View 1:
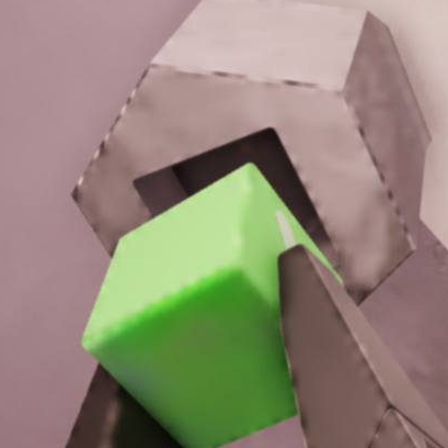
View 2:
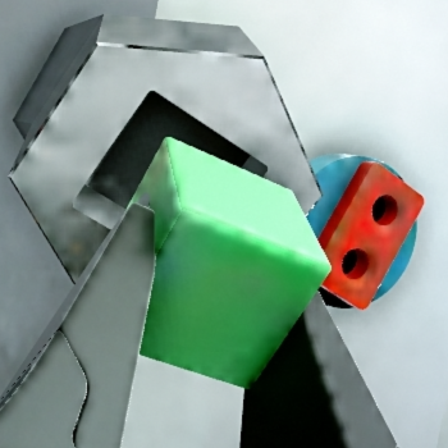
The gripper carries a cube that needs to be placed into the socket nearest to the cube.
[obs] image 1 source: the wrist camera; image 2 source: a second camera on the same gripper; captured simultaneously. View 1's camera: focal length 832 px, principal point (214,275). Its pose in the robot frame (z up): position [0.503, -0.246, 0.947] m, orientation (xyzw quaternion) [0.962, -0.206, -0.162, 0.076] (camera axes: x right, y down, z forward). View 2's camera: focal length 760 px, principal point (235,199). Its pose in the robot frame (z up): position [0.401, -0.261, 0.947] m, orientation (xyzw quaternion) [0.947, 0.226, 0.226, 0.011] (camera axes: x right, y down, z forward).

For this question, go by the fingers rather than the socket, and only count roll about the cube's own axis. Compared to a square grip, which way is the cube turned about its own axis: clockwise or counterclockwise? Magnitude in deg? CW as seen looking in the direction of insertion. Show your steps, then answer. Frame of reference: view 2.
Across its leading end, its midline runs from (131,195) to (258,246)
Square in the fingers, that would run from (132,194) to (257,248)
So it's rolled about 1° counterclockwise
So: counterclockwise, 1°
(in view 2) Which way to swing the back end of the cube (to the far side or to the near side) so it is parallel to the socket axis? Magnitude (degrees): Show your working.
If it were straight, the cube would be seen about 23° from end-on
It's seen about 30° from end-on
Its back end leans 30 - 23 = 7° to the far side, so its leading end points to the near side
So: near side, 7°
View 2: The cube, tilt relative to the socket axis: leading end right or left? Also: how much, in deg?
left, 2°
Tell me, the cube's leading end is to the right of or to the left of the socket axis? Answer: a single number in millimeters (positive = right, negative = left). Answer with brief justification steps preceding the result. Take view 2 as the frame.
Leading end at (197,222), socket at (170,186)
Gap along the axis ≈ 16.6 mm
Pushed straight in, it lands at (191,191)
Its miss has a component of 19.4 px right
Scale that way ≈ 4.83 px/mm
Offset = 19.4 / 4.83 = 4.0 mm
So: 4.0
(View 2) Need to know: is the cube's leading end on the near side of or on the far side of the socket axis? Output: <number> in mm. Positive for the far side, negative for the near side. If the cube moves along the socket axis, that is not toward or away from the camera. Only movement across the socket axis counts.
1.7
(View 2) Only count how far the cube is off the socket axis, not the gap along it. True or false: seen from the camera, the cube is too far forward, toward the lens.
False
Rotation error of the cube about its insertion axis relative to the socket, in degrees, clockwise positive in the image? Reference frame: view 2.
-8
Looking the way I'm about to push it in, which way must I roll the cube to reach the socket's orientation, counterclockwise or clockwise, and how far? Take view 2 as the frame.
Clockwise, 8°.
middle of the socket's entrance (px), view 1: (236,222)
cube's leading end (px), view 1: (231,259)
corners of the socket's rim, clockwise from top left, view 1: (130,180), (273,125), (343,264), (205,304)
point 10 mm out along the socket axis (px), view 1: (223,252)
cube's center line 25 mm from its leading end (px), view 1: (213,360)
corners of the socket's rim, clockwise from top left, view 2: (150,88), (270,168), (189,275), (69,205)
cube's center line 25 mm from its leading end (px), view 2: (217,299)
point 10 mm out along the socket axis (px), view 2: (173,204)
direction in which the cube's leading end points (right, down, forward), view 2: [-0.17, -0.46, 0.87]
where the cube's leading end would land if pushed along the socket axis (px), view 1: (252,209)
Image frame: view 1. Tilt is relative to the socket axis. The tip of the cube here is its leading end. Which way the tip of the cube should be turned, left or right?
It should be turned to the right.
